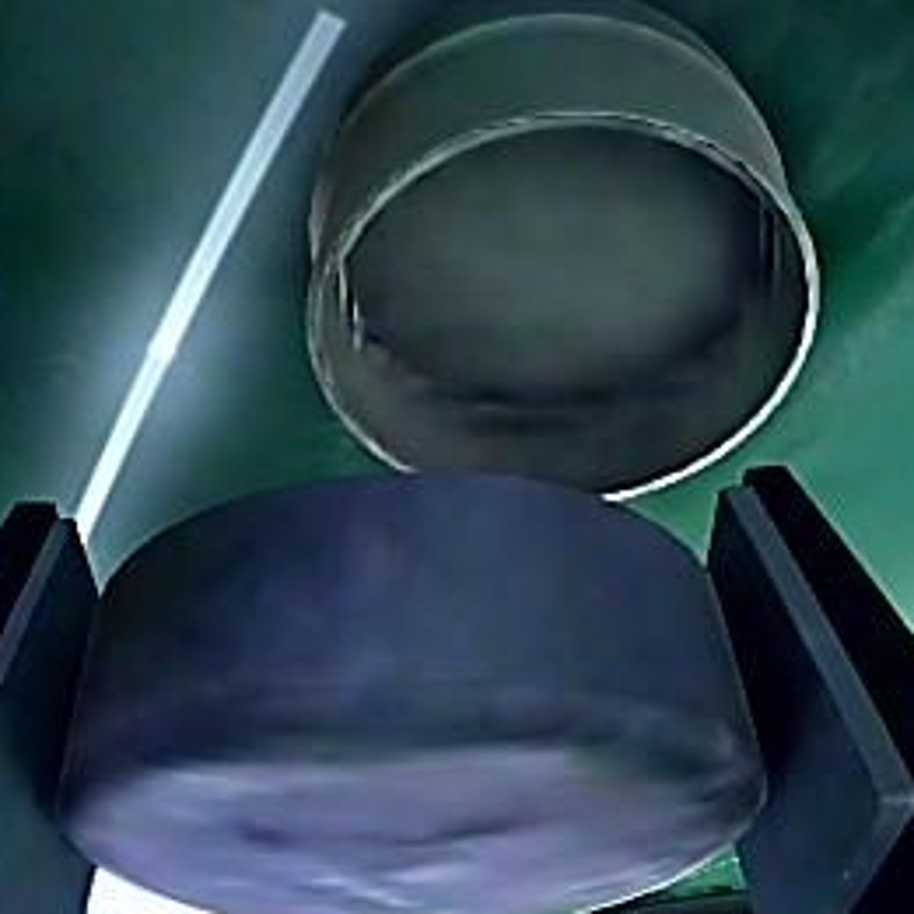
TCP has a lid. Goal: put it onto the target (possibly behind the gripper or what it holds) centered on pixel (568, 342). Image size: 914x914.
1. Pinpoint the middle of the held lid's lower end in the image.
(408, 678)

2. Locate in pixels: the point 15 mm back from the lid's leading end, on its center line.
(412, 817)

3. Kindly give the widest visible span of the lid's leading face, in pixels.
625

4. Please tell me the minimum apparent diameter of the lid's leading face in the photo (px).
317

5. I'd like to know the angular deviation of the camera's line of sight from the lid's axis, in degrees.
61.3

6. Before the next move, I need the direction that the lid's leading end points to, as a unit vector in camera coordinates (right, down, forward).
[-0.02, -0.62, 0.78]

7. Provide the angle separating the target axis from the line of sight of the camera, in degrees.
41.2

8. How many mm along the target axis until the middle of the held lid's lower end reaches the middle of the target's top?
32.6 mm

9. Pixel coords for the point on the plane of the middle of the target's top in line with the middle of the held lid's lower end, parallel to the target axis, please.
(419, 440)

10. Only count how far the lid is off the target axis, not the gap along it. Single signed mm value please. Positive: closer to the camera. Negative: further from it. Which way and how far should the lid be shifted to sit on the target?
14.9

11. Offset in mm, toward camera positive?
-14.9 mm

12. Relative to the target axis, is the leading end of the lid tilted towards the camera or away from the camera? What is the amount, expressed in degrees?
0.8° away

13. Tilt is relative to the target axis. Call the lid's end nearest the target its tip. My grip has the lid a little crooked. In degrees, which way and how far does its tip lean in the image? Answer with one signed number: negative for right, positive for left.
4.3°

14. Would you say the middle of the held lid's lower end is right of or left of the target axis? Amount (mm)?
17.7 mm left

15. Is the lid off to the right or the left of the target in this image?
The left
